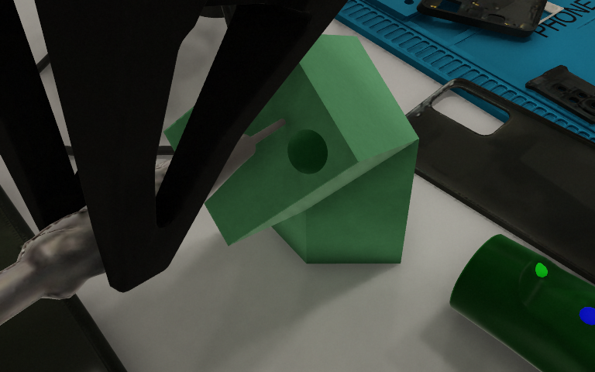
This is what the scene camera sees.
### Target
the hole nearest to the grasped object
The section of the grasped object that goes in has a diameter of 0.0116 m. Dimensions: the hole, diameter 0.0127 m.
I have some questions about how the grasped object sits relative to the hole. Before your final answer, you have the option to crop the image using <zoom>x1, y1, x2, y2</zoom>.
<zoom>210, 40, 380, 210</zoom>
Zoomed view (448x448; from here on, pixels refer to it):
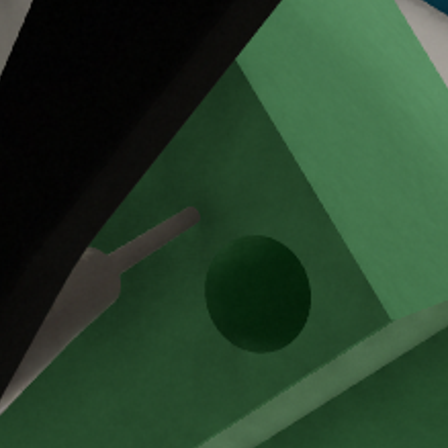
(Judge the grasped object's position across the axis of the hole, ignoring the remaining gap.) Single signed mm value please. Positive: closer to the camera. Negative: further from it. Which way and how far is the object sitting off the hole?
-4.9
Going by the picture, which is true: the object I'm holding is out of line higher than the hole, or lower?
higher
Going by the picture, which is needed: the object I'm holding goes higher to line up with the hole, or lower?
lower
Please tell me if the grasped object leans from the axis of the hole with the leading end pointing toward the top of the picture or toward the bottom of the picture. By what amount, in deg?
up, 12.8°
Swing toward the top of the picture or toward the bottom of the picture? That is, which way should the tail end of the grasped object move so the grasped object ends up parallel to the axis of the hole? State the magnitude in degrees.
up, 12.8°
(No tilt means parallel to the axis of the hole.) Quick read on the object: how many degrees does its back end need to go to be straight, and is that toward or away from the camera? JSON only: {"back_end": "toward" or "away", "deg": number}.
{"back_end": "toward", "deg": 8.8}
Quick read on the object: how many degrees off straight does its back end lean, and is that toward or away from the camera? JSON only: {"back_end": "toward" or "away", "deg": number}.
{"back_end": "away", "deg": 8.8}
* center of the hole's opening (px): (257, 294)
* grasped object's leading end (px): (192, 215)
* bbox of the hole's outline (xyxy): [204, 235, 310, 352]
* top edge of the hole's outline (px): (243, 236)
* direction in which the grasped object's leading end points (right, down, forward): [0.53, -0.41, 0.74]
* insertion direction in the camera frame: [0.47, -0.18, 0.87]
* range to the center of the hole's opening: 18.2 cm
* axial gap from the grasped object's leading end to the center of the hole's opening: 1.1 mm
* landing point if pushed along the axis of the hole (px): (197, 214)
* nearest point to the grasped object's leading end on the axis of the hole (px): (252, 295)
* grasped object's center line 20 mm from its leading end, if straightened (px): (91, 234)
